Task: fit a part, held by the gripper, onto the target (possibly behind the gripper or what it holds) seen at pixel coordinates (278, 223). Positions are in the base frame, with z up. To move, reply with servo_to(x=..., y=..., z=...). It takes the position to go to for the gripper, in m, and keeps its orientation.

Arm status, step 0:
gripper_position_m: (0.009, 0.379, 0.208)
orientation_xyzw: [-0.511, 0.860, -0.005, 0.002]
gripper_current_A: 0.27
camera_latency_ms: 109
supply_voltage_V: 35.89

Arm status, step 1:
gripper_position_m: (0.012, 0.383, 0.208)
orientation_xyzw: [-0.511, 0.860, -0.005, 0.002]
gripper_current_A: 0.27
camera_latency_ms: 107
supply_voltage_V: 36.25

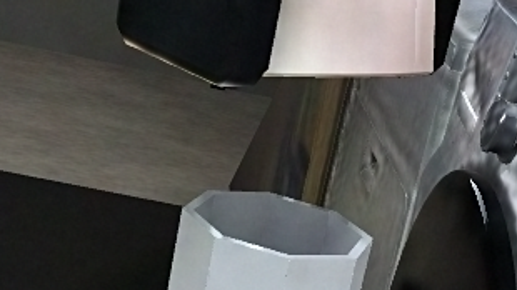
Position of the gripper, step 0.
(0.009, 0.379, 0.208)

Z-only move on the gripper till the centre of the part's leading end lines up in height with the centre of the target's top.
servo_to(x=0.012, y=0.383, z=0.187)
